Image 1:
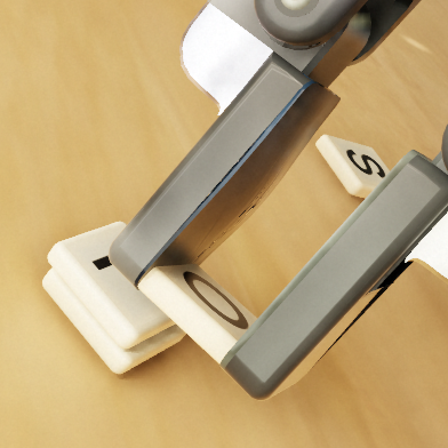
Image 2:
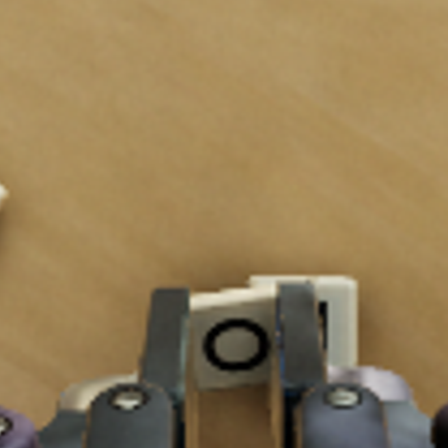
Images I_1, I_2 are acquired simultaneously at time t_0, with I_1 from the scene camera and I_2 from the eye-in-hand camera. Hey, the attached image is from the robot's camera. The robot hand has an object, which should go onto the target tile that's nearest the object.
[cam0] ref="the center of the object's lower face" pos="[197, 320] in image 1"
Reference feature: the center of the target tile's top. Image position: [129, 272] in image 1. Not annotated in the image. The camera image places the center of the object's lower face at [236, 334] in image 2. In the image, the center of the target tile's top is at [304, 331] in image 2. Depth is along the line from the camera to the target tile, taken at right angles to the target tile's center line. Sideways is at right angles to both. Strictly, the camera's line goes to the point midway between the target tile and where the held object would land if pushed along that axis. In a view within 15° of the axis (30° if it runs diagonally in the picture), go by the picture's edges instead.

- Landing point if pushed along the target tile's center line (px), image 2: [237, 329]
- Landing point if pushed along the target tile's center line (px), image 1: [183, 335]
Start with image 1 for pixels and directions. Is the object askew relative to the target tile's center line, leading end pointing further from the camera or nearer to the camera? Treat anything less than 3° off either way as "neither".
Nearer
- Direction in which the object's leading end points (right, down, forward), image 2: [0.02, -0.53, 0.85]
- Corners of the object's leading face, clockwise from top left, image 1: [130, 284], [166, 268], [260, 353], [235, 382]
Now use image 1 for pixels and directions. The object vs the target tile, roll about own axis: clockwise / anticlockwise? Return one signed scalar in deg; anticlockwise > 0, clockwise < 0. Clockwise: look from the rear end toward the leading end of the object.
7
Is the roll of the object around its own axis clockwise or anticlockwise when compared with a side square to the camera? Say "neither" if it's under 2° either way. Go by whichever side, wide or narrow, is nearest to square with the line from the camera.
Clockwise
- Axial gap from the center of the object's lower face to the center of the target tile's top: 3.8 mm
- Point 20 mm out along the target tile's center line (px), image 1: [203, 183]
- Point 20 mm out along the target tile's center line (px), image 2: [302, 357]
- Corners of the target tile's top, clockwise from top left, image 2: [252, 280], [356, 280], [355, 380], [254, 380]
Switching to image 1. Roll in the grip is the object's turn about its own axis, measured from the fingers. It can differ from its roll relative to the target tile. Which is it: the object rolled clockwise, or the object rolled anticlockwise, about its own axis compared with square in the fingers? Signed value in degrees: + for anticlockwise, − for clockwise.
8
